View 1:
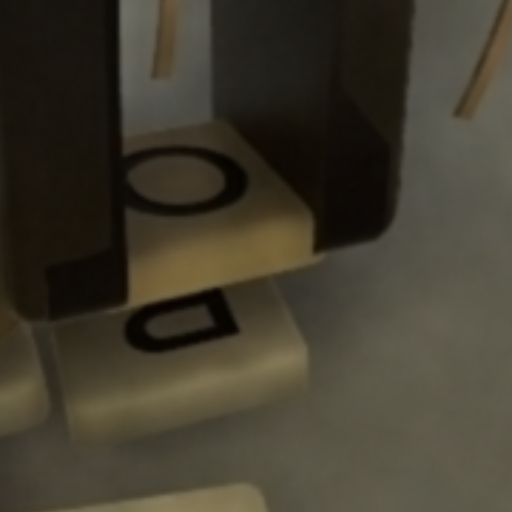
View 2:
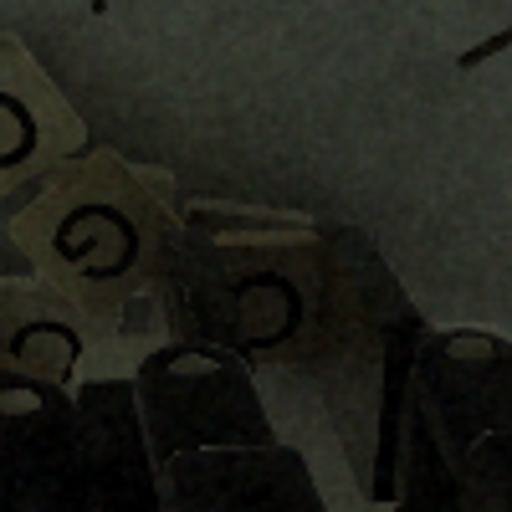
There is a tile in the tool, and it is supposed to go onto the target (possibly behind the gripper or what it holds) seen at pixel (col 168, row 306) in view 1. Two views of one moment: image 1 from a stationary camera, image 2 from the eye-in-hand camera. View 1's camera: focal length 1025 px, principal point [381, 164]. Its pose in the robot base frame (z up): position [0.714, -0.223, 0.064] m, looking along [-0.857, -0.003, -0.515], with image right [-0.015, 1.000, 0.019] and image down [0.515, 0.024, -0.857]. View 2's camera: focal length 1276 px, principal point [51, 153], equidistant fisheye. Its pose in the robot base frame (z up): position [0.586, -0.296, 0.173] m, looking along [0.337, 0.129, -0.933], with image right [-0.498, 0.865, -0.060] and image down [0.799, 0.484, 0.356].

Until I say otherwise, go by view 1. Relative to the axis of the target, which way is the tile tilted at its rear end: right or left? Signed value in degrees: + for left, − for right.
-4
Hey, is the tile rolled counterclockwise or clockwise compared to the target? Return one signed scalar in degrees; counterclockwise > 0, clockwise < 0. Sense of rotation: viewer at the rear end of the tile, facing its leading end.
+8
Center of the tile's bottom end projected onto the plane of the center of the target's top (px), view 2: [251, 271]
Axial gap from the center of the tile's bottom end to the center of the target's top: 6.9 mm
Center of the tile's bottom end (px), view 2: [255, 293]
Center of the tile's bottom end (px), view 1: [174, 229]
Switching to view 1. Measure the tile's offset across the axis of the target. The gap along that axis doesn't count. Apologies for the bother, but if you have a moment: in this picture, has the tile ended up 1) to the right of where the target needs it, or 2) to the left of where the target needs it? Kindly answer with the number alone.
1
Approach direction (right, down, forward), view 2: [0.06, -0.36, 0.93]
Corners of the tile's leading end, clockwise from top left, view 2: [189, 232], [326, 228], [317, 350], [186, 356]
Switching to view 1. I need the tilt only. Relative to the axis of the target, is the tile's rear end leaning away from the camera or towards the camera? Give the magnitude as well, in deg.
3° away
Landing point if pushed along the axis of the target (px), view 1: [181, 297]
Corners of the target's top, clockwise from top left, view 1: [37, 266], [248, 223], [313, 351], [65, 413]
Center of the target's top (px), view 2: [241, 276]
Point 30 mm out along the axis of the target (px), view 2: [259, 384]
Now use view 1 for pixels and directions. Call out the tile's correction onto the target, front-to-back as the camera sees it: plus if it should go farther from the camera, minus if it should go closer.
-1.1 mm
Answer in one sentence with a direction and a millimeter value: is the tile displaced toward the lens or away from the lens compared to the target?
It is displaced 1.1 mm away from the lens.
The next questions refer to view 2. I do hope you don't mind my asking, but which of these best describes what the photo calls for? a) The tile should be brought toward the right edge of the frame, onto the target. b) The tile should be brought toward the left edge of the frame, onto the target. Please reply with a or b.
b
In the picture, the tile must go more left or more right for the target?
More left
